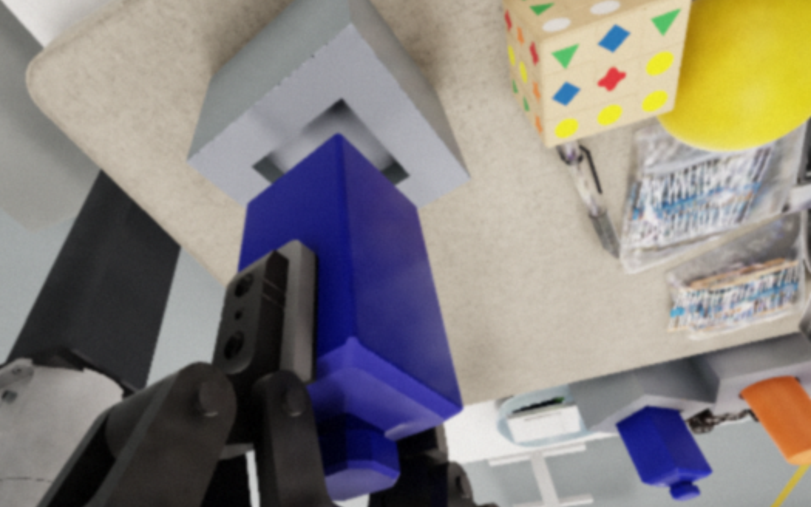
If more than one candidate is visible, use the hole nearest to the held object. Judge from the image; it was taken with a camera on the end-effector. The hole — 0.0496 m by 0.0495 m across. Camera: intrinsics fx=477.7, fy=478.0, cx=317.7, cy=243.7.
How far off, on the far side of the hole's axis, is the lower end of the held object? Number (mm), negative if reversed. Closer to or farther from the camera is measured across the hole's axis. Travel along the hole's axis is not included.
-12
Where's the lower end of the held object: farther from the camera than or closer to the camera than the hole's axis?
closer
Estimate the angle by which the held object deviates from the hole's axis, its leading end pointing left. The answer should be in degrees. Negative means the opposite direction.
-1
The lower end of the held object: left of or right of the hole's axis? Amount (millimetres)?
left, 1 mm
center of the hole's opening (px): (331, 171)
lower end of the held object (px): (332, 205)
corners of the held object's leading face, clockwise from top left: (245, 203), (338, 129), (418, 207), (327, 263)
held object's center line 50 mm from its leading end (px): (337, 318)
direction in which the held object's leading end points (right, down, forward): [-0.01, -0.71, 0.70]
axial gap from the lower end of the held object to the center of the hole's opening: 37 mm
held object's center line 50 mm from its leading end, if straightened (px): (339, 319)
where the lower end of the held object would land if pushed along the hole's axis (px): (328, 147)
